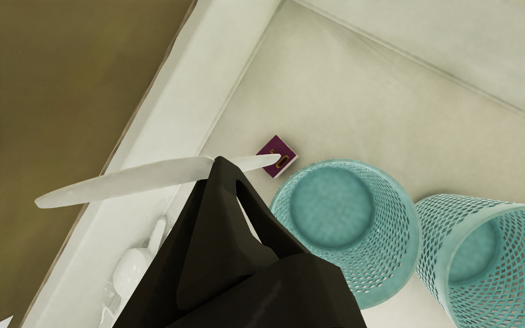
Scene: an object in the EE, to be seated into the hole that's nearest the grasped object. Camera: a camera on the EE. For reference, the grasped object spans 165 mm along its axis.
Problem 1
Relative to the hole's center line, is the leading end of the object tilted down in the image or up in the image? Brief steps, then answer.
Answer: Leading end at (277, 158)
50 mm back along its center line: (248, 163)
If it were straight, that would be at (266, 157)
The difference has a component of 5.7 px down in the image
At about 1.66 px/mm, that's 5.7 / 1.66 = 3.4 mm
Its back end leans asin(3.4 / 50) = 4° that way, so its leading end points up in the image
So: up
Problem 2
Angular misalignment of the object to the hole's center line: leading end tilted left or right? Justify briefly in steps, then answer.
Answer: Leading end at (277, 158)
50 mm back along its center line: (248, 163)
If it were straight, that would be at (266, 157)
The difference has a component of 18.3 px left
At about 1.63 px/mm, that's 18.3 / 1.63 = 11.2 mm
Its back end leans asin(11.2 / 50) = 13° that way, so its leading end points right
So: right
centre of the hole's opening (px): (282, 161)
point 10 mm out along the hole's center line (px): (281, 161)
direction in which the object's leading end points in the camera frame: [0.40, -0.07, 0.92]
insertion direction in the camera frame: [0.18, 0.00, 0.98]
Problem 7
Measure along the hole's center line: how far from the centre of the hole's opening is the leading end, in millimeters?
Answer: Hard to tell when looking along the axis: about 21 to 48 mm. A look from the side would settle it.
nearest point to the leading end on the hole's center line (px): (277, 161)
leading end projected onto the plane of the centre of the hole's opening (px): (282, 159)
